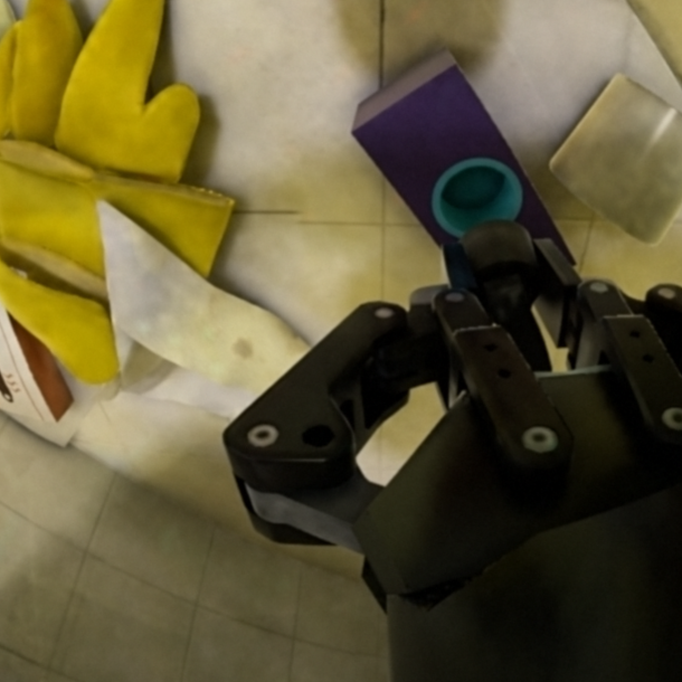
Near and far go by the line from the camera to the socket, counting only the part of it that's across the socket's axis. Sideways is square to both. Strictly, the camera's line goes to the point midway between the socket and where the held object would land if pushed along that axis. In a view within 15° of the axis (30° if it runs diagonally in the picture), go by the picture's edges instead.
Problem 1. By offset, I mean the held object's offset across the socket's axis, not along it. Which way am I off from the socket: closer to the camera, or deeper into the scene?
Deeper into the scene.
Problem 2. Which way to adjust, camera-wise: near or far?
Near.
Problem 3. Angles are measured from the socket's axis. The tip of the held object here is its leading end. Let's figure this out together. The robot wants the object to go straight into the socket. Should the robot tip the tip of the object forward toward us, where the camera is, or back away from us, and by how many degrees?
Back away from us, 9 degrees.
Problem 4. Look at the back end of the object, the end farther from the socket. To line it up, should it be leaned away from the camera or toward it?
Toward it
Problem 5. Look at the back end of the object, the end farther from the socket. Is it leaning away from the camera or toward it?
Away
